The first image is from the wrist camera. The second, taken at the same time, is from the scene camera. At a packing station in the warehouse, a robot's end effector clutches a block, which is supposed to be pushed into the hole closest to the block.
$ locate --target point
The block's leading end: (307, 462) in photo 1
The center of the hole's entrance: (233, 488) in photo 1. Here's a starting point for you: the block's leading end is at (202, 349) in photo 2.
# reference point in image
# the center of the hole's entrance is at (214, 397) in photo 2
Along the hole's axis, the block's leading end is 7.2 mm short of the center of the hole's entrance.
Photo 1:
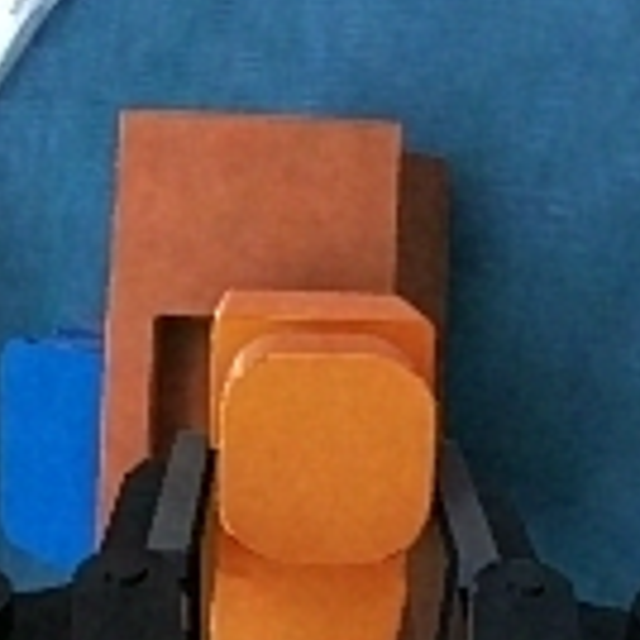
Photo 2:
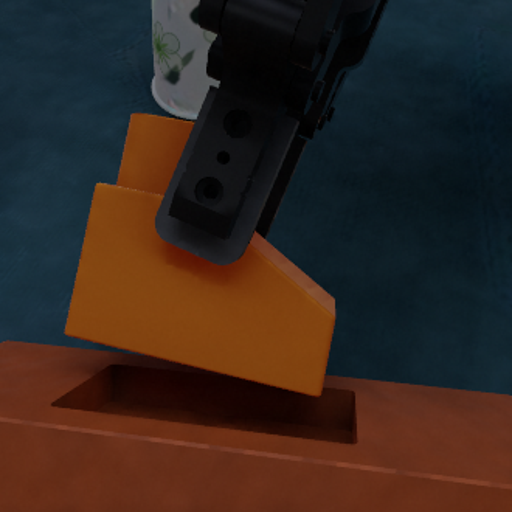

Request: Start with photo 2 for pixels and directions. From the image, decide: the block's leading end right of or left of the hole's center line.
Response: left
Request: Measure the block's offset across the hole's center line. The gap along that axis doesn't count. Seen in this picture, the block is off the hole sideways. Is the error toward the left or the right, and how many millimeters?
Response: Toward the left, 3.8 mm
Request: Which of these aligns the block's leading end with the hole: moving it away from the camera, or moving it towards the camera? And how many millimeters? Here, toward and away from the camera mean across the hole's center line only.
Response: 14.9 mm towards
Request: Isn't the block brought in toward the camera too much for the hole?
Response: No
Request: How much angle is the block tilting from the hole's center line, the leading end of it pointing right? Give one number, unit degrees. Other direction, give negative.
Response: -8
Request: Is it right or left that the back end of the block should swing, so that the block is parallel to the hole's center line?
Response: left
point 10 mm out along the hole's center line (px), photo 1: (230, 497)
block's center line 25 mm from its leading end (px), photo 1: (312, 503)
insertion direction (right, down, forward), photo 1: [0.02, 0.05, 1.00]
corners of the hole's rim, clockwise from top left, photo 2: (47, 405), (111, 363), (354, 390), (357, 445)
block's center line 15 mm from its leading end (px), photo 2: (213, 293)
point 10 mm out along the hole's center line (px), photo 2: (217, 355)
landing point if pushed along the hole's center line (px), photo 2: (200, 377)
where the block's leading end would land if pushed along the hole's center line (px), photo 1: (306, 457)
